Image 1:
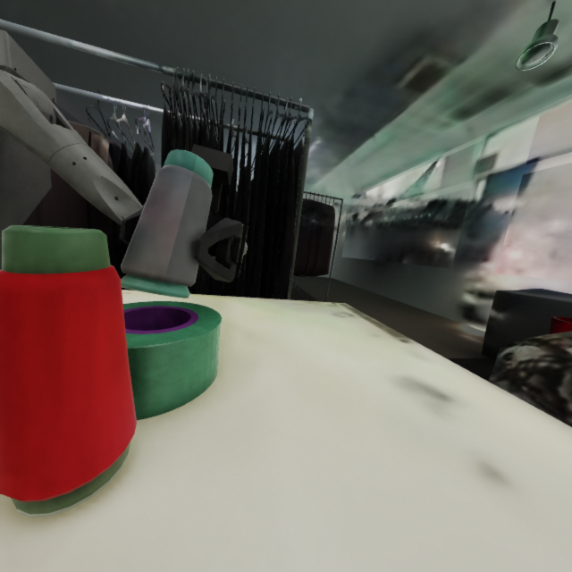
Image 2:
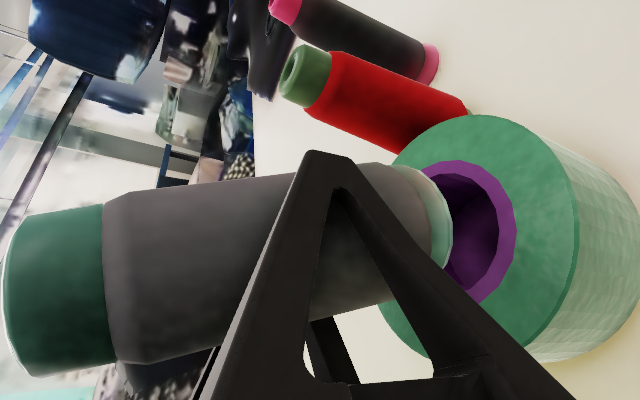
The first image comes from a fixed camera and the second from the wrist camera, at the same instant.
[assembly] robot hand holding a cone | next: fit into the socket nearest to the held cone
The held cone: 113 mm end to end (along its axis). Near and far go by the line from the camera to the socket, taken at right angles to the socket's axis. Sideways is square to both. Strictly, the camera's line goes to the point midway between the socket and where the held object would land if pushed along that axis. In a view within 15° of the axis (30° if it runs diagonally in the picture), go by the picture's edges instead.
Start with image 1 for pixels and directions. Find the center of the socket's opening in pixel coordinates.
(155, 317)

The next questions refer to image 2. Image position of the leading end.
(400, 224)

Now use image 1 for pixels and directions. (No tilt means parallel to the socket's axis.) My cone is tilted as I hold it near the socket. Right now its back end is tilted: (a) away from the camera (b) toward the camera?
a

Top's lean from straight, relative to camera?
10° away from the camera.

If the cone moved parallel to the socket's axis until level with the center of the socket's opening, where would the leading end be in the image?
(155, 317)

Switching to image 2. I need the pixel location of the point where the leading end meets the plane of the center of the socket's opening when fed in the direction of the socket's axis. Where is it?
(437, 232)

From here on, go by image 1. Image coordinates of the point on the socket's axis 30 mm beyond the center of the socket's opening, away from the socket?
(155, 281)

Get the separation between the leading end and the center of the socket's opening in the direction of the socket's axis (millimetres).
21 mm

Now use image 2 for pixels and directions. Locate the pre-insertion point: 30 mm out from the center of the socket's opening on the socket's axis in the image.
(382, 220)

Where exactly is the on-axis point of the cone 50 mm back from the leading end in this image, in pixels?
(284, 242)

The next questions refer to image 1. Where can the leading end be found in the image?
(155, 292)

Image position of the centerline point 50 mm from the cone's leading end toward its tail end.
(171, 232)

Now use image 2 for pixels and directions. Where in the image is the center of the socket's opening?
(437, 232)

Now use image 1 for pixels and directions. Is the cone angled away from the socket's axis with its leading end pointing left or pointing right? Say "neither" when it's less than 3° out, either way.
left

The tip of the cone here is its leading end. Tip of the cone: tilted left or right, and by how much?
Left by 12°

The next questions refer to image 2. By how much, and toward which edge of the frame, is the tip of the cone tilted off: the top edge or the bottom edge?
15° toward the top edge
